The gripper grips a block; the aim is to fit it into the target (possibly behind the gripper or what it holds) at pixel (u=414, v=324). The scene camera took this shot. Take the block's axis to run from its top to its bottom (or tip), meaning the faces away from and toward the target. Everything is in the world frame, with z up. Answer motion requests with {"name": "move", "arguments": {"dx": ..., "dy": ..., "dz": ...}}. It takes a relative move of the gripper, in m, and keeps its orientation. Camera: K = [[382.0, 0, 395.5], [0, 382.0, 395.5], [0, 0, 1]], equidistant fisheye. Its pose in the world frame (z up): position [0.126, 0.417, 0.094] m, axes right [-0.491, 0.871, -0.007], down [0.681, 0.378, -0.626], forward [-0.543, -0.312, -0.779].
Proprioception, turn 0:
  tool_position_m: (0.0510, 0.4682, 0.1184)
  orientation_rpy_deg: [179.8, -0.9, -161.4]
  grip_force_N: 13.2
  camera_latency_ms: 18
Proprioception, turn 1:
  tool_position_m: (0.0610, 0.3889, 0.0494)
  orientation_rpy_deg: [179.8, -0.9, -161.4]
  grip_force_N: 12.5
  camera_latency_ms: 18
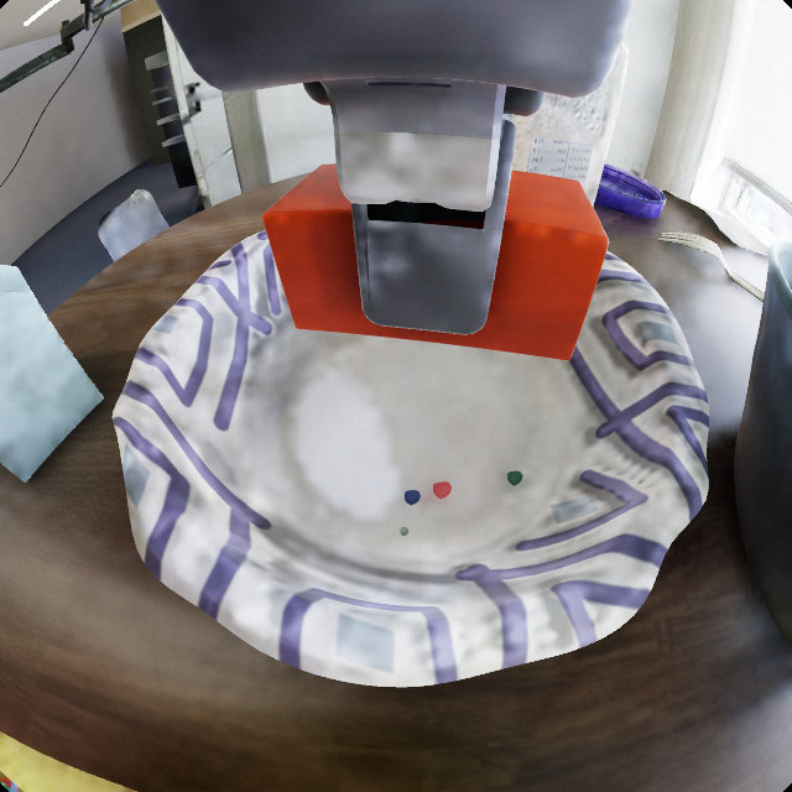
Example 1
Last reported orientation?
[179.8, -0.9, -161.4]
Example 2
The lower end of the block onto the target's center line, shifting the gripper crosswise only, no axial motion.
{"name": "move", "arguments": {"dx": 0.0043, "dy": -0.0037, "dz": 0.0000}}
